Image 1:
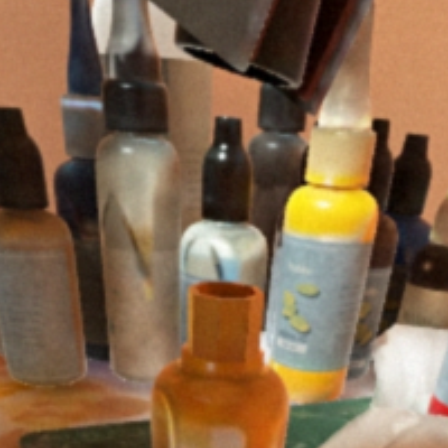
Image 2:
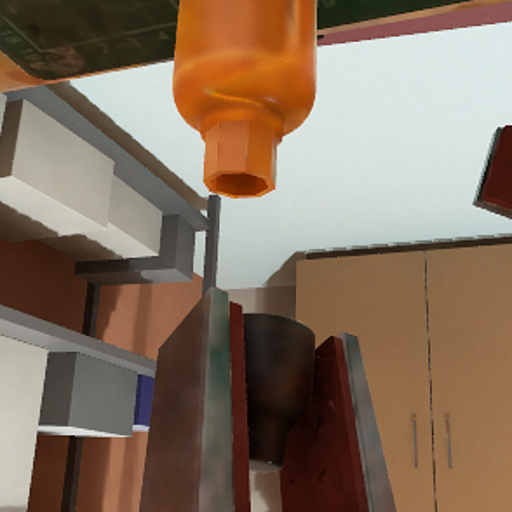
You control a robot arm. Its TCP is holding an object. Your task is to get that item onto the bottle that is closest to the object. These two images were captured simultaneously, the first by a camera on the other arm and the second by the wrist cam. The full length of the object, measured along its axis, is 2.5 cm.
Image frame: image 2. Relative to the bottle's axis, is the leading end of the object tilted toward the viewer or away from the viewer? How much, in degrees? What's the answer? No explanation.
10° away
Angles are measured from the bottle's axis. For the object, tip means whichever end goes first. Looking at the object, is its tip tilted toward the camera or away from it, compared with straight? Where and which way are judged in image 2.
away
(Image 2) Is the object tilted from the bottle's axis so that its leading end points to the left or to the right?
right
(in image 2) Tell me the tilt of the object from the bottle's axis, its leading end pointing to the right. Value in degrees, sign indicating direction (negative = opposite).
+3
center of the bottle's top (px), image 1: (226, 290)
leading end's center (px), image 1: (237, 67)
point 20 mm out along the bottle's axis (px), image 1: (233, 155)
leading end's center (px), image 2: (264, 332)
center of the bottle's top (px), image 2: (239, 184)
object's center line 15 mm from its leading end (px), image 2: (257, 410)
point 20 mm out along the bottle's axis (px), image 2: (234, 279)
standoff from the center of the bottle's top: 30.2 mm
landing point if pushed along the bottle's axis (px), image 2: (269, 186)
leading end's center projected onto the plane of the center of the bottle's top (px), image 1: (225, 298)
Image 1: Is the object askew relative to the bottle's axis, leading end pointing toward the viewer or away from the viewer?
toward
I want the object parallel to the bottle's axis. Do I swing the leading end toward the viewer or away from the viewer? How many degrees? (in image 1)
4° away
